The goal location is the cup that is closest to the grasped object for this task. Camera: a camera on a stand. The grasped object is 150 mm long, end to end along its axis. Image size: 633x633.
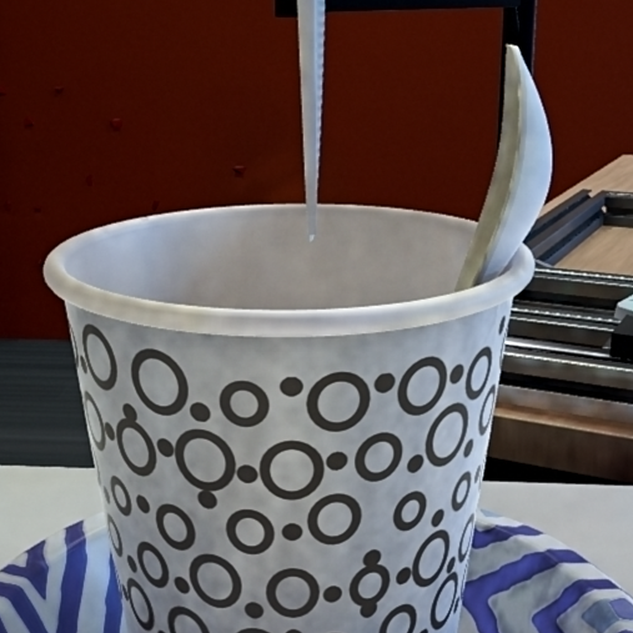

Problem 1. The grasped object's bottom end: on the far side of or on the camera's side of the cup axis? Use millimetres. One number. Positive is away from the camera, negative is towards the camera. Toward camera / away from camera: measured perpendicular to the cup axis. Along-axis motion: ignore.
-0.2
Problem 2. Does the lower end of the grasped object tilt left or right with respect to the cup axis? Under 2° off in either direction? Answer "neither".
neither
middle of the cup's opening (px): (286, 247)
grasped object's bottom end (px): (312, 239)
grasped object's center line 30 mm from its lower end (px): (307, 73)
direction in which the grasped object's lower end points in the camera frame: [0.03, 0.96, 0.27]
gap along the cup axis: 1.5 mm
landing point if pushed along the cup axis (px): (312, 247)
